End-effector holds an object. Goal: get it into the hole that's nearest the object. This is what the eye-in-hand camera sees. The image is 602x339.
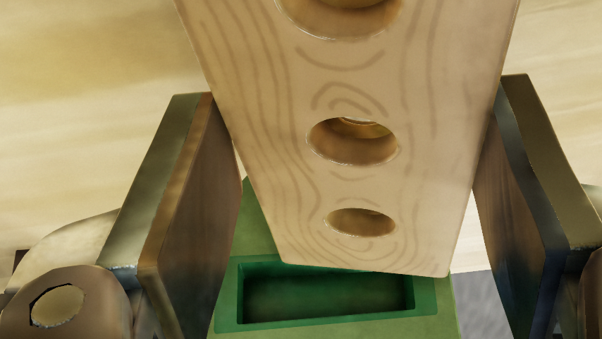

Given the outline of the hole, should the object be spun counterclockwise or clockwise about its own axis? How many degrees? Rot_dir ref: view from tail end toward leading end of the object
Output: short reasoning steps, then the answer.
Across its leading end, its midline runs from (288, 246) to (447, 263)
Matched to the hole, that would run from (287, 262) to (446, 247)
So it's rolled about 13° clockwise
So: Counterclockwise, 13 degrees
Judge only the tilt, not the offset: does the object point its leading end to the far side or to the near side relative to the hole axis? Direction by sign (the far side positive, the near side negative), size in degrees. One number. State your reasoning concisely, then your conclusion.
If it were straight, the object would be seen about 20° from end-on
It's seen about 22° from end-on
Its tail end leans 22 - 20 = 2° to the far side, so its leading end points to the near side
So: -2
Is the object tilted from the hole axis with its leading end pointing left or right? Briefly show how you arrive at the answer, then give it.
Leading end at (366, 254)
50 mm back along its center line: (357, 145)
If it were straight, that would be at (390, 158)
The difference has a component of 34.5 px left
At about 5.73 px/mm, that's 34.5 / 5.73 = 6.0 mm
Its tail end leans asin(6.0 / 50) = 7° that way, so its leading end points right
So: Right
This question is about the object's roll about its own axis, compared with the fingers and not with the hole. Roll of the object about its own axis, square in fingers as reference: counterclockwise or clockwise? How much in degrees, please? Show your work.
Across its leading end, its midline runs from (288, 246) to (447, 263)
Square in the fingers, that would run from (287, 258) to (446, 251)
So it's rolled about 9° clockwise
So: Clockwise, 9 degrees
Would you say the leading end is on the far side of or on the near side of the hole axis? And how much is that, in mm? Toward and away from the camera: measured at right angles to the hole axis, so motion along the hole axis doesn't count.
Far side, 7.0 mm
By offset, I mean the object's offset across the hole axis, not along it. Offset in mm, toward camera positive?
-7.0 mm
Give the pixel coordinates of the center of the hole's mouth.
(325, 288)
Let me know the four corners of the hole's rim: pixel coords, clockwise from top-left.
(237, 263), (409, 253), (417, 313), (236, 324)
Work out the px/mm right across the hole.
3.8
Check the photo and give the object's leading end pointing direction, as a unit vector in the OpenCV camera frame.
[0.09, 0.49, 0.87]
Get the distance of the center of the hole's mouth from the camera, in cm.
15.5 cm
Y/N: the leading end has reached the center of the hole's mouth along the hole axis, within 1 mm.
No
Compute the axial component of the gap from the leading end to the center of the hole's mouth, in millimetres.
11.3 mm
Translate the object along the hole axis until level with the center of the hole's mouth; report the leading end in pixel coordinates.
(362, 268)
